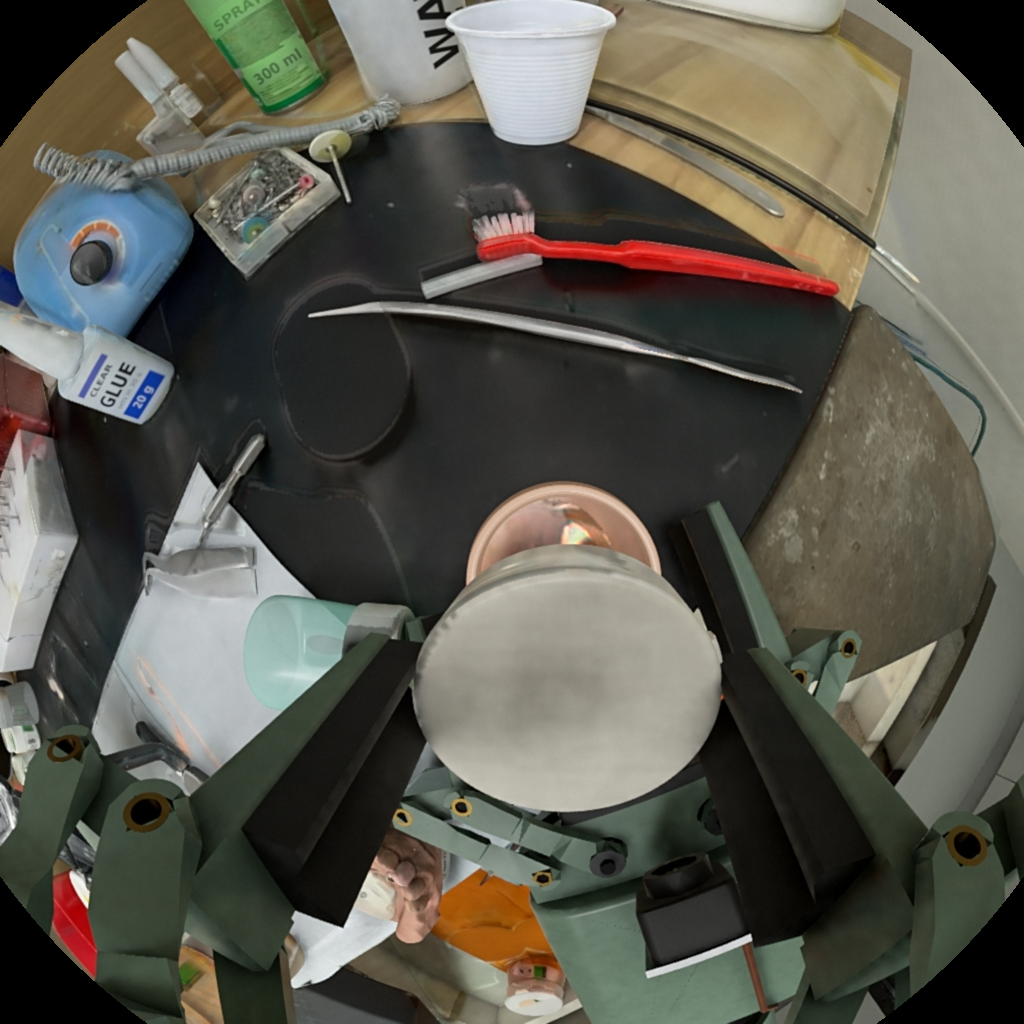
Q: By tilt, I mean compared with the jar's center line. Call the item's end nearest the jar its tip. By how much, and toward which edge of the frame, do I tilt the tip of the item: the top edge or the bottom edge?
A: 19° toward the bottom edge
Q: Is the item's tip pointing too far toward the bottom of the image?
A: No
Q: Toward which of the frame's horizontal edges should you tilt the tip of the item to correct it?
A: Toward the bottom edge
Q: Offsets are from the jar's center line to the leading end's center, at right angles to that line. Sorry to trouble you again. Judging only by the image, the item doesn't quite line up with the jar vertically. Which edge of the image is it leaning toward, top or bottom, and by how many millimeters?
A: Bottom, 17.4 mm
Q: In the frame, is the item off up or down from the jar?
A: down
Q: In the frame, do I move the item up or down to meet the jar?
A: up
